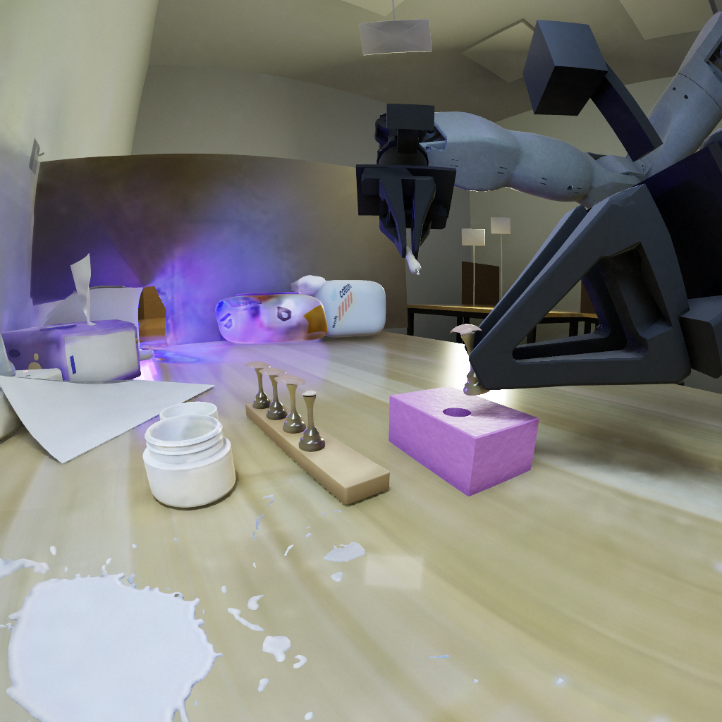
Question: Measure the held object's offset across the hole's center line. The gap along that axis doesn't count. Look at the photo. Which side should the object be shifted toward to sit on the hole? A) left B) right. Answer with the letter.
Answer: A
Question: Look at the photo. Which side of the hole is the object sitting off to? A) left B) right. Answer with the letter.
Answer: B
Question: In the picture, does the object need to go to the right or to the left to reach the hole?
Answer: It needs to go to the left.
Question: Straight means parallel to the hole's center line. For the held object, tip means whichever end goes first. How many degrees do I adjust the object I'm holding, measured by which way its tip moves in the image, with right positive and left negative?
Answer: -13°
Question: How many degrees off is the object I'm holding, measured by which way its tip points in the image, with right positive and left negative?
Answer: 13°
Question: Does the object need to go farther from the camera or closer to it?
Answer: Farther from the camera, by 3.9 mm.
